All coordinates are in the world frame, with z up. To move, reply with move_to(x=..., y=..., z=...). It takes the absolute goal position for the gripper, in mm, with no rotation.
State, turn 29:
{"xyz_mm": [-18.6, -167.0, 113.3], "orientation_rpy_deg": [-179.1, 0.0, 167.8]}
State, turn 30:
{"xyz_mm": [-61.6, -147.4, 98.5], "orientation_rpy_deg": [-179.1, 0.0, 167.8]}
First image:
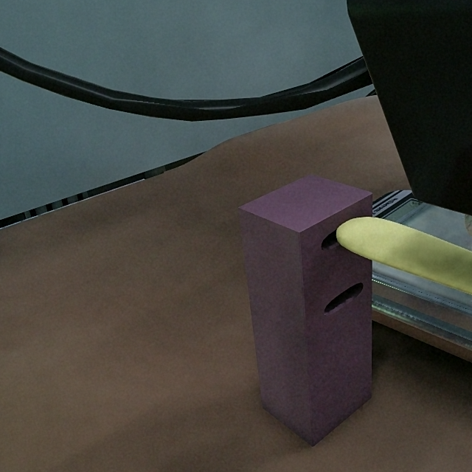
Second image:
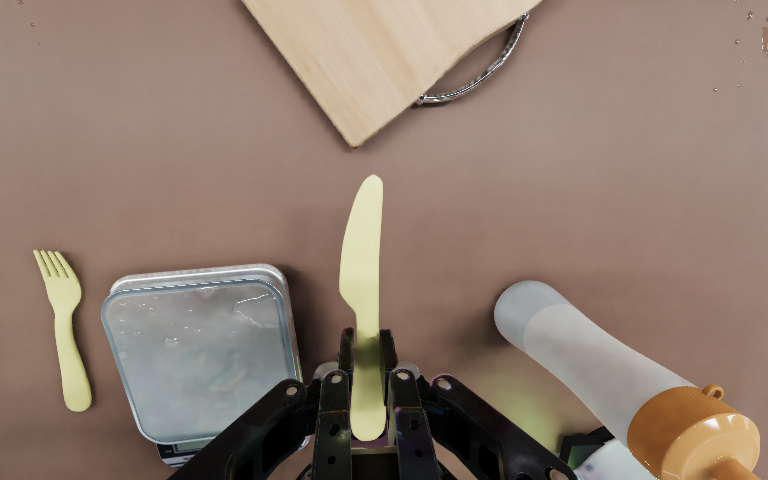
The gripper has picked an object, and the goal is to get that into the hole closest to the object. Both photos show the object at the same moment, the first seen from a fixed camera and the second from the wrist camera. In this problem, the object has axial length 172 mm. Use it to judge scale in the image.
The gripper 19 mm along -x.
move_to(x=-80.6, y=-147.4, z=98.5)
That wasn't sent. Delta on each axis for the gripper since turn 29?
[-43.0, 19.6, -14.8]
